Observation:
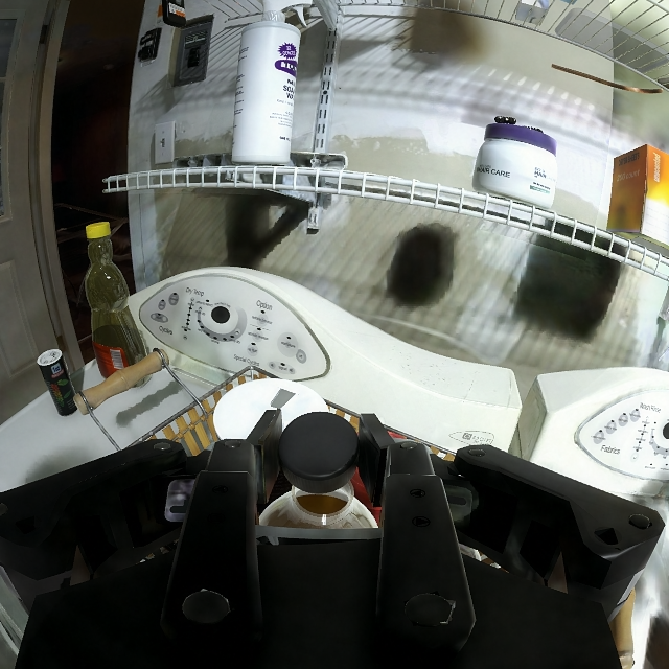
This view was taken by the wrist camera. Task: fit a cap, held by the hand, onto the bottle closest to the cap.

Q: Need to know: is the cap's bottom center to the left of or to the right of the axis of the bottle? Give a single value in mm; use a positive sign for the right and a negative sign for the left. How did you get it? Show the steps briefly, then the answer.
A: Bottom at (319, 459), bottle at (322, 490)
Gap along the axis ≈ 15.4 mm
Pushed straight on, it lands at (317, 482)
Its miss has a component of 6.5 px to the left
Scale that way ≈ 2.41 px/mm
Offset = 6.5 / 2.41 = 2.7 mm
Final answer: -2.7

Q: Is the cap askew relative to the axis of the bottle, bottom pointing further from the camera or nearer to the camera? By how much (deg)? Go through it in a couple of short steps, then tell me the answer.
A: Bottom at (319, 459)
10 mm back along its center line: (319, 446)
If it were straight, that would be at (321, 442)
The difference has a component of 4.0 px nearer to the camera
At about 1.98 px/mm, that's 4.0 / 1.98 = 2.0 mm
Its rear end leans asin(2.0 / 10) = 12° that way, so its bottom points further from the camera
Final answer: Further, 12°

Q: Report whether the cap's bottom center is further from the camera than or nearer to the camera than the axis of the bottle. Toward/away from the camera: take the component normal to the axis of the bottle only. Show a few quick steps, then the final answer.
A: Bottom at (319, 459), bottle at (322, 490)
Gap along the axis ≈ 15.4 mm
Pushed straight on, it lands at (317, 482)
Its miss has a component of 7.5 px further from the camera
Scale that way ≈ 1.9 px/mm
Offset = 7.5 / 1.9 = 3.9 mm
Final answer: Further

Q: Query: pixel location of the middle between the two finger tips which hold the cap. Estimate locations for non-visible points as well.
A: (319, 435)

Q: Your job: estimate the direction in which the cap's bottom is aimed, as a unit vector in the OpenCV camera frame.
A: [-0.03, 0.77, 0.64]
